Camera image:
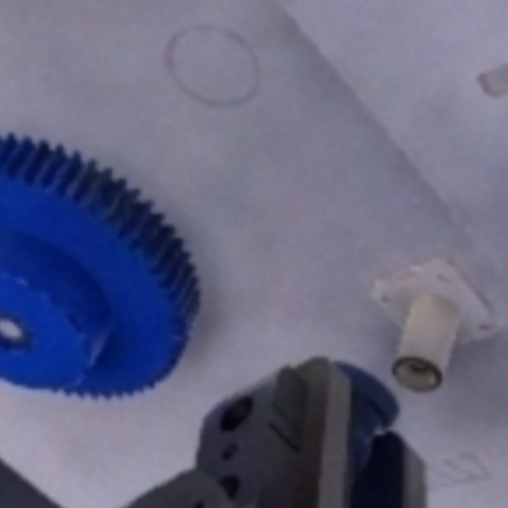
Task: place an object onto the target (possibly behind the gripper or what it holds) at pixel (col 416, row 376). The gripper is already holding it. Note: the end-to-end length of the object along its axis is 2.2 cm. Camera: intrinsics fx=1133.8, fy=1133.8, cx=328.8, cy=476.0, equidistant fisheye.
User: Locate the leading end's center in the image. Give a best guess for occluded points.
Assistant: [363, 387]

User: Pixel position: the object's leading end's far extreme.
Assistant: [362, 404]

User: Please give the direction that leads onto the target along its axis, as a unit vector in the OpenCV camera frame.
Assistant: [0.27, -0.80, 0.54]

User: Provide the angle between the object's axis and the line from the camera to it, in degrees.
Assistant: 69.7

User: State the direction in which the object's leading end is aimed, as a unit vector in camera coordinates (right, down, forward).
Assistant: [0.52, -0.81, 0.27]

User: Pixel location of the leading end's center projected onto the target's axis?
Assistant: [409, 399]

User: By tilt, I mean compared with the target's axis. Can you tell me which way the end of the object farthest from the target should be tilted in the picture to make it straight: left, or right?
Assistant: Right

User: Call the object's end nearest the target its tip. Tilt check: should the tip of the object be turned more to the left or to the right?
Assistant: left

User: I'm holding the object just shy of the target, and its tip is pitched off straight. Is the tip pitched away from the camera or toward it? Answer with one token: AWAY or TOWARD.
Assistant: TOWARD

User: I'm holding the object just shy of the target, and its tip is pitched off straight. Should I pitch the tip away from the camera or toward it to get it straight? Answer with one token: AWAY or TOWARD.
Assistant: AWAY

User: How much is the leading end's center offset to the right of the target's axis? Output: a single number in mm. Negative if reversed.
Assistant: -7.6

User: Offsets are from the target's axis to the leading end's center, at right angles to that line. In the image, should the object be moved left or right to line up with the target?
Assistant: Right
